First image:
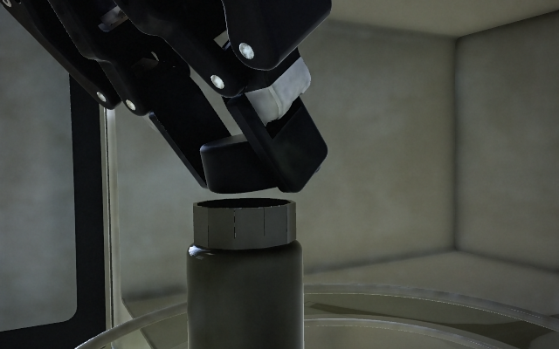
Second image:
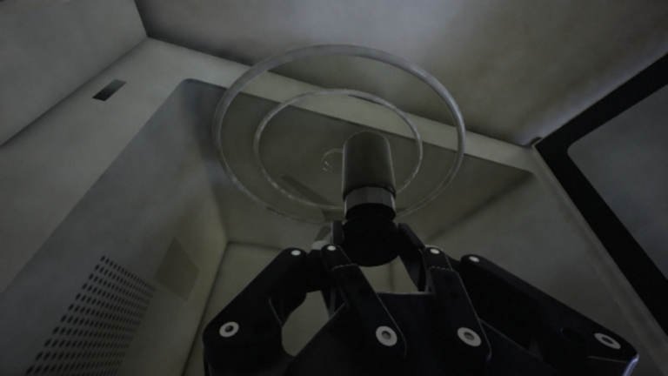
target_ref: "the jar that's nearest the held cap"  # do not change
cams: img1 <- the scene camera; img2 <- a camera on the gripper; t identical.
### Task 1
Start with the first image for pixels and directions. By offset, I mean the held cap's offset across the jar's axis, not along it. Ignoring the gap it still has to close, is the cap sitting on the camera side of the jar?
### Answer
No
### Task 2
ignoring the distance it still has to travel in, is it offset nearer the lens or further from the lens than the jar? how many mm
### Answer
further from the lens, 6 mm
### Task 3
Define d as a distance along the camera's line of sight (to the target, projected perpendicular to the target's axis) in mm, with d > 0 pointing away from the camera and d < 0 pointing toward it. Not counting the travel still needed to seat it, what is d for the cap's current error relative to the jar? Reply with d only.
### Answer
6
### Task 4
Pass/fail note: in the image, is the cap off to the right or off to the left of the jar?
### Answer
Off to the right
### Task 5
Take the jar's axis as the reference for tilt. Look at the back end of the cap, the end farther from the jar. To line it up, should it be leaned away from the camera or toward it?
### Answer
Away
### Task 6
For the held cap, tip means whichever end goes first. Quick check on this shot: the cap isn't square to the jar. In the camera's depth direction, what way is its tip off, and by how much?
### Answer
Away from the camera, 7°
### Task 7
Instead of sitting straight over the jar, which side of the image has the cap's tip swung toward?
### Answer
Right
